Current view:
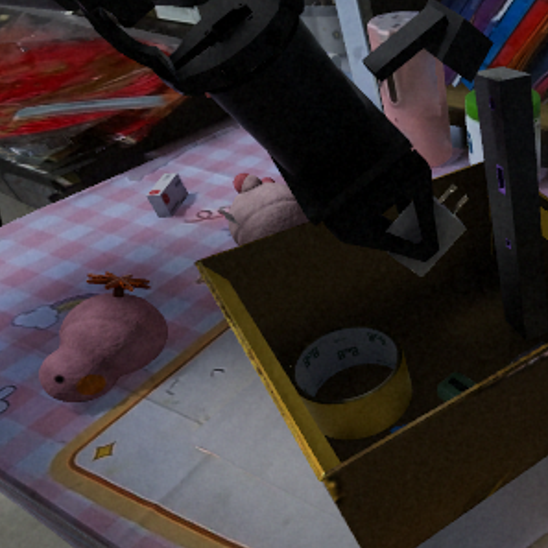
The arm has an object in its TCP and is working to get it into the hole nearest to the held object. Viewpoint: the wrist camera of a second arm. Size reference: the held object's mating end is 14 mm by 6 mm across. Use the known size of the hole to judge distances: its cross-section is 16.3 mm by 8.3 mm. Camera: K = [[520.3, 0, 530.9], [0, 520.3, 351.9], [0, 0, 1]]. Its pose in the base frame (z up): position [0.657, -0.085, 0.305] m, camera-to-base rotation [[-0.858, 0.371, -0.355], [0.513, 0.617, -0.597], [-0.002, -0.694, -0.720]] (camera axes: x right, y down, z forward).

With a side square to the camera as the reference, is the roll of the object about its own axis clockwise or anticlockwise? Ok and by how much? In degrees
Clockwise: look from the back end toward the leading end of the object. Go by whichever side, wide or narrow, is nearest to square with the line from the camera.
Can't tell exactly from this view: somewhere between 44° clockwise and 3° clockwise. A closer look or another angle would help.

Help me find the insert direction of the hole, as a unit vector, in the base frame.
[-1.00, 0.00, 0.00]

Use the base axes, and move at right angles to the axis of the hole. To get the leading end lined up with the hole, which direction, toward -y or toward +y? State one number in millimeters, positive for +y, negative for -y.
4.2

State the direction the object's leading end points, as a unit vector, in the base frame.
[-0.80, 0.02, 0.60]

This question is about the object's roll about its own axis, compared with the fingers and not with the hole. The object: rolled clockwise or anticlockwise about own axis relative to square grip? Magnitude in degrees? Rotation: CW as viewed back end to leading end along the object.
Hard to tell from this view: probably between 25° clockwise and 16° anticlockwise. I'd look again from closer, or from another side.

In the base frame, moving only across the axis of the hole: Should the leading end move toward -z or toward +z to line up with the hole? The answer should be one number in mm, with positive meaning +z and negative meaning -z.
2.6

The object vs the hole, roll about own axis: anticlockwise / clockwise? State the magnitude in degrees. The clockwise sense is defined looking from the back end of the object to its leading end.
Unclear from this view: somewhere between 21° clockwise and 20° anticlockwise. I'd look again from closer, or from another side.

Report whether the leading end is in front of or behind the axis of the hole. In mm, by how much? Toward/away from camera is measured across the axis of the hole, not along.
Unclear from this view: somewhere between 0.0 mm and 13.0 mm behind. A closer look or another angle would help.

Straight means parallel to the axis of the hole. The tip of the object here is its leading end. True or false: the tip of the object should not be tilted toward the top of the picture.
True

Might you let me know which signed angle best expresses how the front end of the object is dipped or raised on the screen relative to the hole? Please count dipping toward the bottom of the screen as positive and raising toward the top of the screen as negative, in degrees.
-30°

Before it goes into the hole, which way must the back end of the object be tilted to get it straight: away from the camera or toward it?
The back end must be tilted 22° toward the camera.

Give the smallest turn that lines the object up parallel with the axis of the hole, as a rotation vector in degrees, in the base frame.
[0, -37, 1]

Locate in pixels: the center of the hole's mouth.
(500, 179)

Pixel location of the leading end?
(461, 191)

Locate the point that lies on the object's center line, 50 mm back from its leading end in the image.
(413, 243)

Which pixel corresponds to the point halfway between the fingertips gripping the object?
(421, 245)

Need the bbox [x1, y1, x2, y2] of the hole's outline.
[496, 166, 504, 192]

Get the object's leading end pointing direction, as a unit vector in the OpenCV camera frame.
[0.69, -0.70, -0.16]

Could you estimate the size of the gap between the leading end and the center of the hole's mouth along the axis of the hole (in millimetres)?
29.4 mm

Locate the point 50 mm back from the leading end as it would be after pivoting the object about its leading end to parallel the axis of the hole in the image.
(392, 210)

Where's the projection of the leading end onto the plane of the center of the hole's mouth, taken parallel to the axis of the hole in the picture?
(498, 180)
